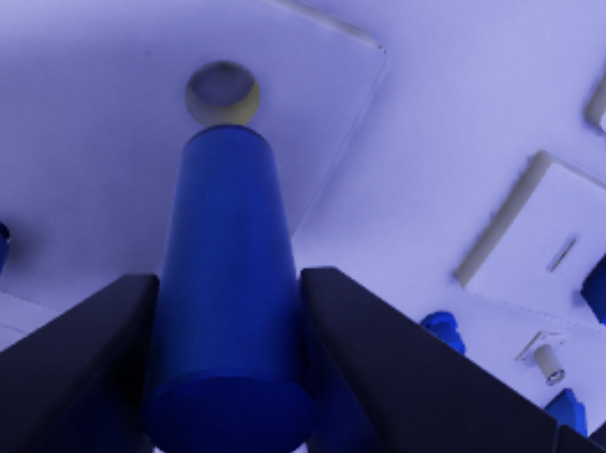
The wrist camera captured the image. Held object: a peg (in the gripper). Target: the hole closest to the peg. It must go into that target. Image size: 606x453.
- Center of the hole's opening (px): (222, 97)
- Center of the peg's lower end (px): (227, 167)
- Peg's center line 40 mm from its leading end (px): (228, 351)
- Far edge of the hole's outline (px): (223, 131)
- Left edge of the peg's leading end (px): (178, 169)
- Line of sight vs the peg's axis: 27.8°
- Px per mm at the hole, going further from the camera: 4.1
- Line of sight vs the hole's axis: 22.0°
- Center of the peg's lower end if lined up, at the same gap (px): (225, 181)
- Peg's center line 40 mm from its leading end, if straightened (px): (232, 357)
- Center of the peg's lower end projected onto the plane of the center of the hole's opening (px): (224, 86)
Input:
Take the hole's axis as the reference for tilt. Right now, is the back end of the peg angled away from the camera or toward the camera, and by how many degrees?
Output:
Toward the camera, 1.5 degrees
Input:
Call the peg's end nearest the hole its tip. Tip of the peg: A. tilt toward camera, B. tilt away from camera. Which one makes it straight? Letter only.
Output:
A
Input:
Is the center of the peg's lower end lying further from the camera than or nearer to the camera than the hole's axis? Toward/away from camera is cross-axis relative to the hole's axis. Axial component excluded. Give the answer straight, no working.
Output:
Nearer
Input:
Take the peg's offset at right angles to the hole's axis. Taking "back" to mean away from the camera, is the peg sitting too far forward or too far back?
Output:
too far forward
